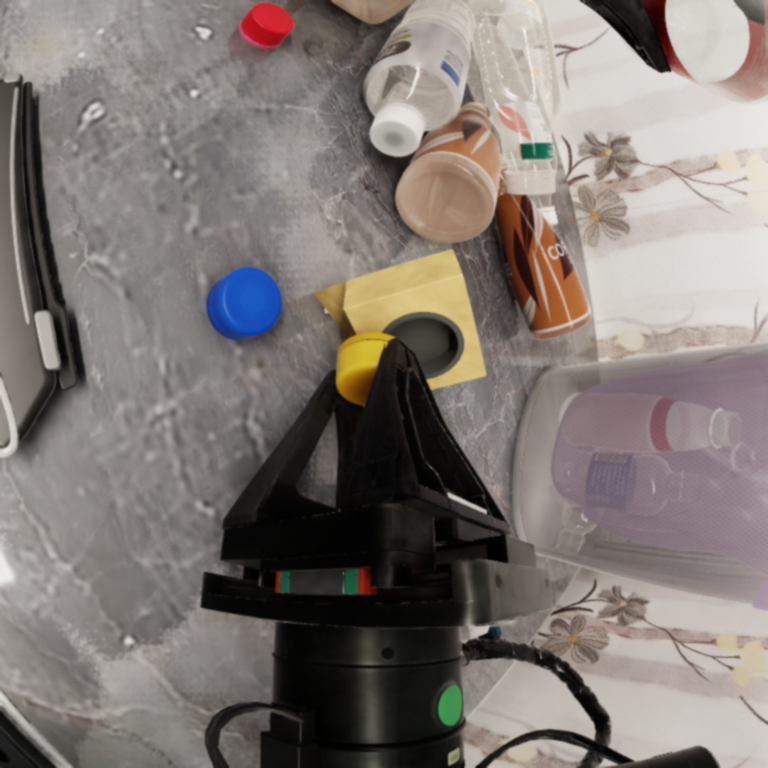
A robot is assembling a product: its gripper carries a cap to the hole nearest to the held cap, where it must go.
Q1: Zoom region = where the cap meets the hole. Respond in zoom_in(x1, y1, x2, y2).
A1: zoom_in(270, 190, 520, 440)
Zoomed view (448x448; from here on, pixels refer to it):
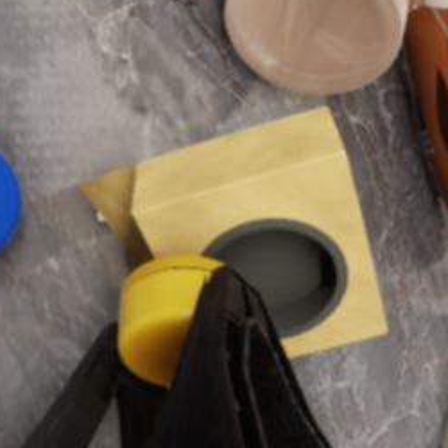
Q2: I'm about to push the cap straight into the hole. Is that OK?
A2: Not yet. Tilt the cap's rear end 10 degrees nearer to the camera, pivoting on its leading end. Move the cap 21 mm to the right and 4 mm further from the camera. Then push it straight in.
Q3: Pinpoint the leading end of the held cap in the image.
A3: [185, 297]
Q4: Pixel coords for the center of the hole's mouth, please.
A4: [270, 283]
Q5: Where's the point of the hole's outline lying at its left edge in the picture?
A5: [203, 288]
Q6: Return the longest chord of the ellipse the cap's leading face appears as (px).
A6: 129 px
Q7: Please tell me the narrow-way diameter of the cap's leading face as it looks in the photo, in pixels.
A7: 81 px
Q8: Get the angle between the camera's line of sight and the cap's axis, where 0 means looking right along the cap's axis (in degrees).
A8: 51 degrees
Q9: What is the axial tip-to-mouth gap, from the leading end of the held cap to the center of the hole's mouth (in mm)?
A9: 8 mm
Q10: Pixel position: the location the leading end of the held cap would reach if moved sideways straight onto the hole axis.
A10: [273, 304]
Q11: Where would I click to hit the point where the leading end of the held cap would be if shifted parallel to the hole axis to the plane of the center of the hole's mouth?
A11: [185, 276]
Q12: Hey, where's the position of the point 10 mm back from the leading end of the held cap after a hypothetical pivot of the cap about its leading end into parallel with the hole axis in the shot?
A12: [184, 326]
